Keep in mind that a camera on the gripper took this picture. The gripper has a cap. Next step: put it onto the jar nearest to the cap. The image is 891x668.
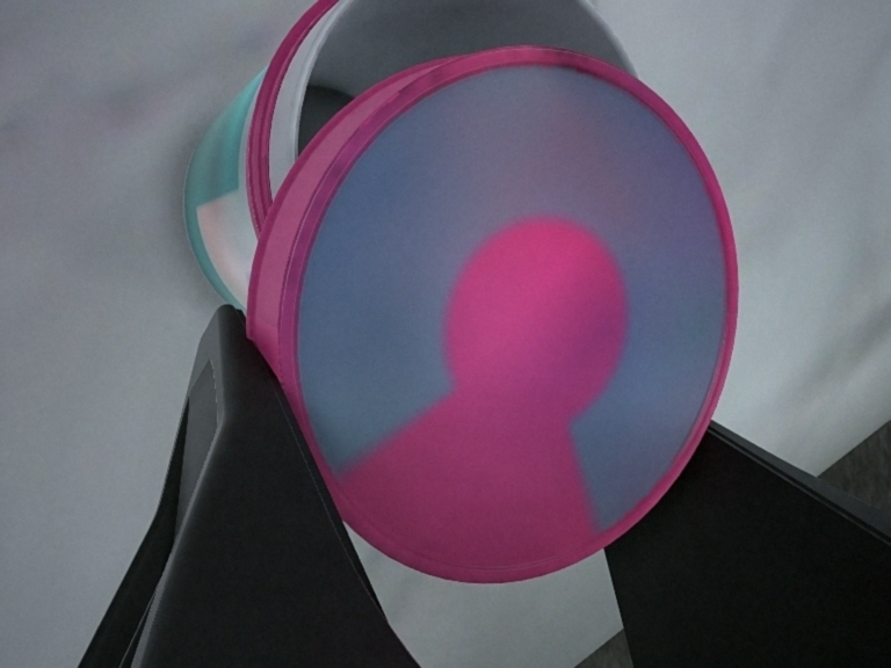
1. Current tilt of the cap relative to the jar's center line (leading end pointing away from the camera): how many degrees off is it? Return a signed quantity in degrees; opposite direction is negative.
+2
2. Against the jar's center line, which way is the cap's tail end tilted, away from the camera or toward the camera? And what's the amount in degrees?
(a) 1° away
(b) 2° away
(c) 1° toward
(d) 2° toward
d
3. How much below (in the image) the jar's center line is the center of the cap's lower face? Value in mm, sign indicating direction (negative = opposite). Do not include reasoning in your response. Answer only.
+22.1
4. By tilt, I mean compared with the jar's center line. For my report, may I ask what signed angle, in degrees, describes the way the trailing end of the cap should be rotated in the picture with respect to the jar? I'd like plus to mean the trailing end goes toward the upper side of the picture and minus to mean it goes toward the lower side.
+5°
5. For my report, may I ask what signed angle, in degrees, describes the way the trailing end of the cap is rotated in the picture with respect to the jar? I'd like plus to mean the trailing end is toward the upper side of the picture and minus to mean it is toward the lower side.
-5°
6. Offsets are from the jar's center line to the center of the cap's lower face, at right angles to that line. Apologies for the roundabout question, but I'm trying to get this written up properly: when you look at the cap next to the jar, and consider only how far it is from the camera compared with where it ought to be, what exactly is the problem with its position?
It's too close to the camera
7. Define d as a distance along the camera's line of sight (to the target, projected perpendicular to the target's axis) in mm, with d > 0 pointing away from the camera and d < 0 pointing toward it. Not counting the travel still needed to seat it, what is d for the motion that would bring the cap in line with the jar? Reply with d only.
8.2
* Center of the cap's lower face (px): (495, 315)
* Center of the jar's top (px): (499, 169)
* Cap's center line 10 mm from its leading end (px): (532, 325)
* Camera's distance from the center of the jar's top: 12.6 cm
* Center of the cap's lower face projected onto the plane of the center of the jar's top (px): (465, 312)
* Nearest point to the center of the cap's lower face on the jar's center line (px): (531, 162)
